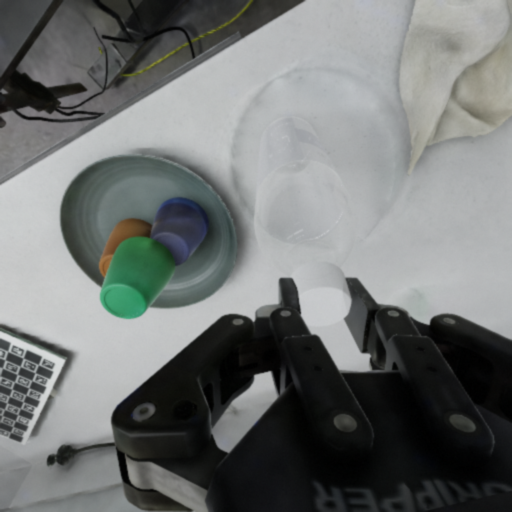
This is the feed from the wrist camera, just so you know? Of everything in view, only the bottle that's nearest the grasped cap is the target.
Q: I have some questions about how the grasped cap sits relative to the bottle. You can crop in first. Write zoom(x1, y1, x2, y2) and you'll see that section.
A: zoom(250, 230, 370, 350)
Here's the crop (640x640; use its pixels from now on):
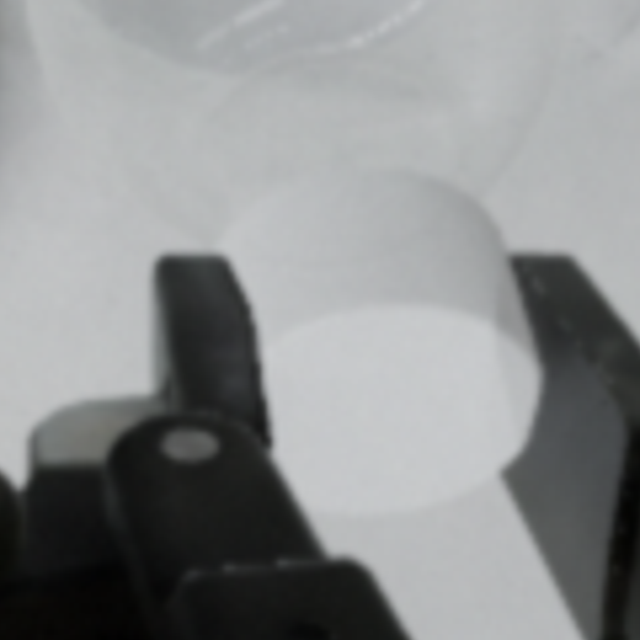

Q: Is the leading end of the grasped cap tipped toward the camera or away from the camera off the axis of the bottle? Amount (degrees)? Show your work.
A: If it were straight, the grasped cap would be seen about 38° from end-on
It's seen about 46° from end-on
Its back end leans 46 - 38 = 8° away from the camera, so its leading end points toward the camera
Answer: 8° toward

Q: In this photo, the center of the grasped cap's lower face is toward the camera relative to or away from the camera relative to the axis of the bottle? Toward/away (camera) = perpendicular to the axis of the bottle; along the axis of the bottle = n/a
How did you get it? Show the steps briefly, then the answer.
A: Leading end at [354, 280], bottle at [337, 185]
Gap along the axis ≈ 18.8 mm
Pushed straight on, it lands at [332, 173]
Its miss has a component of 12.9 px toward the camera
Scale that way ≈ 7.6 px/mm
Offset = 12.9 / 7.6 = 1.7 mm
Answer: toward
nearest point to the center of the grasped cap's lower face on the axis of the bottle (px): [359, 293]
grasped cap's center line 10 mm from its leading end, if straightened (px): [367, 345]
